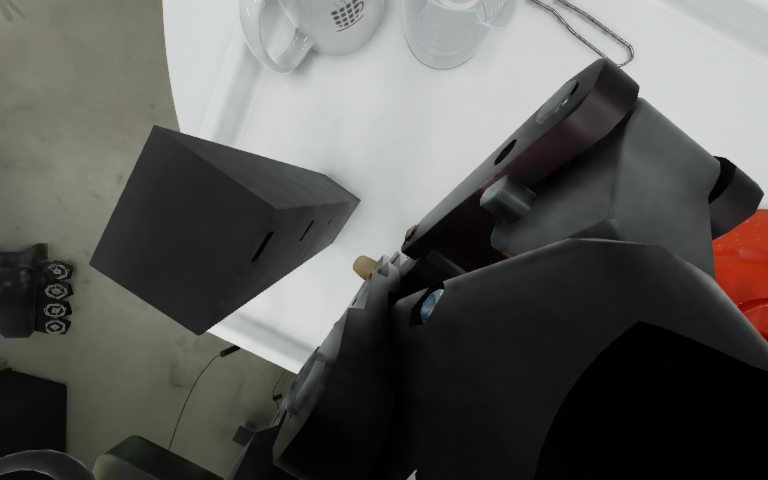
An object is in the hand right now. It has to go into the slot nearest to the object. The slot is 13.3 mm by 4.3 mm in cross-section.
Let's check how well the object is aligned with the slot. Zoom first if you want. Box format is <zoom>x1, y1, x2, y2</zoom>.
<zoom>290, 180, 390, 280</zoom>
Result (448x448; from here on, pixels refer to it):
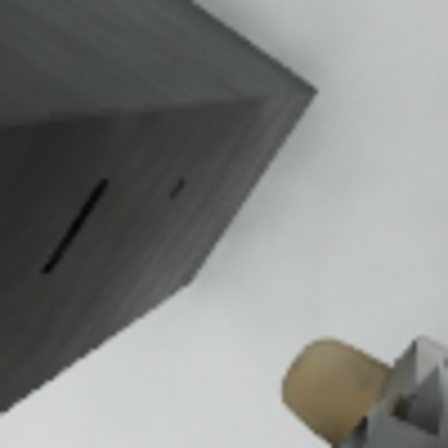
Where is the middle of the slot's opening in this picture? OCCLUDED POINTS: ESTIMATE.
(75, 227)
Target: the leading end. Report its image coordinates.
(293, 360)
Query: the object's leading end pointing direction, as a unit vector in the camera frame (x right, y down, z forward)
[-0.81, -0.58, -0.06]
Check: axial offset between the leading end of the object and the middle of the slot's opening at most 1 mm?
no
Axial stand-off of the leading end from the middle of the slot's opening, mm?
28.5 mm
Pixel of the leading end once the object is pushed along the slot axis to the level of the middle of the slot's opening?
(80, 214)
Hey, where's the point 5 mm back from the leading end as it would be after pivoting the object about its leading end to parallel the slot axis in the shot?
(330, 385)
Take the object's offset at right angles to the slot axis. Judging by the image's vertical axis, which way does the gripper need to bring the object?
Down
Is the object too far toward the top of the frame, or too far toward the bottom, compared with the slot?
Too far toward the top
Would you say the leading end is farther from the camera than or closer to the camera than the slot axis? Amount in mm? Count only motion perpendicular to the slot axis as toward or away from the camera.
Can't tell exactly from this view: probably between 9.0 mm closer and 1.0 mm farther. A closer look or another angle would help.
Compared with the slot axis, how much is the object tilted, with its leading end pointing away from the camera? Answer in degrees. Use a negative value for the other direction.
-1
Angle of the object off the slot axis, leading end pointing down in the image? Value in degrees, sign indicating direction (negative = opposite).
-1
